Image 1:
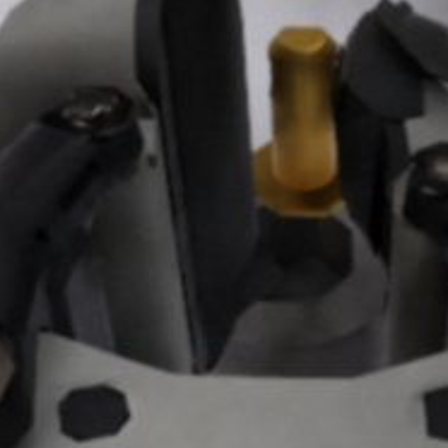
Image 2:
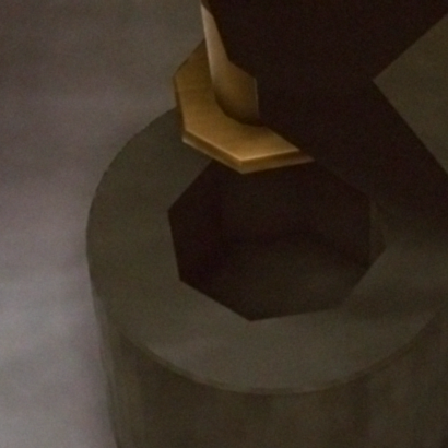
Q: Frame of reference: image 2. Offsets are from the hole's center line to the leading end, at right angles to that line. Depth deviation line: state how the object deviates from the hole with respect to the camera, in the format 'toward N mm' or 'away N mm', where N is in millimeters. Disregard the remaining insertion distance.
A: away 2.5 mm
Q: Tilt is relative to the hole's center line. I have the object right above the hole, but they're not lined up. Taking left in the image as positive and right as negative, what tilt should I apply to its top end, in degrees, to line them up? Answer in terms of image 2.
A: -2.6°
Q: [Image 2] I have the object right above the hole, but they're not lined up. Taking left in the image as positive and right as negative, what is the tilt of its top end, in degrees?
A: 2.6°
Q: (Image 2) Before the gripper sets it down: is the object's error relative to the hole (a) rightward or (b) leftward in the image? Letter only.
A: b
